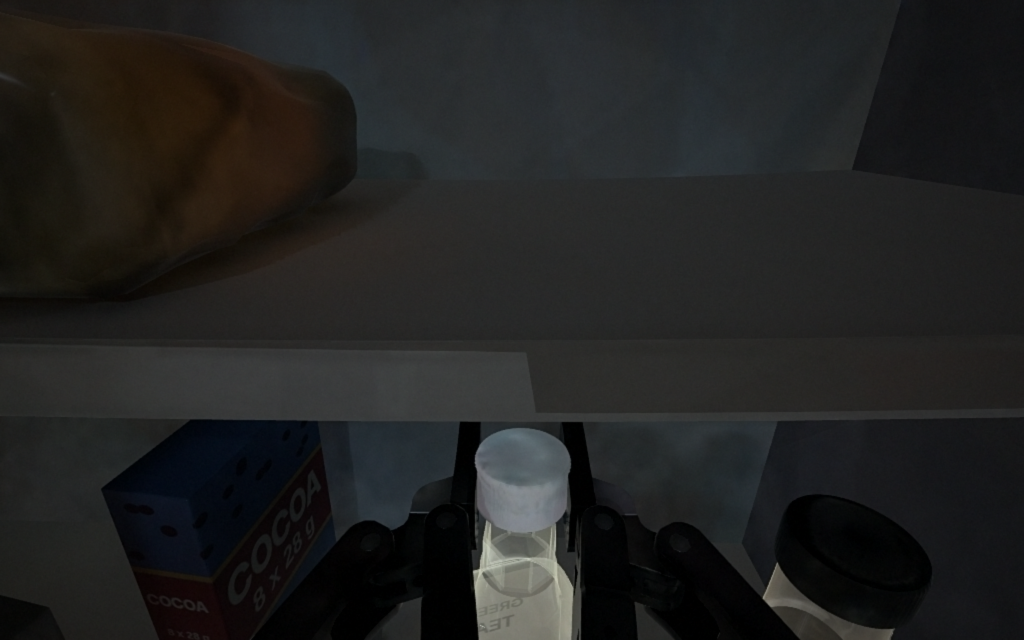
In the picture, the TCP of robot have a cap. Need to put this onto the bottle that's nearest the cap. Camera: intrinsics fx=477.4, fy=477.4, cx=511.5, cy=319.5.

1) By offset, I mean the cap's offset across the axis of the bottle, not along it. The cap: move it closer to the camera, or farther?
Closer

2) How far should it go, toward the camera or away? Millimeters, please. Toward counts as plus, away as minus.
+4 mm
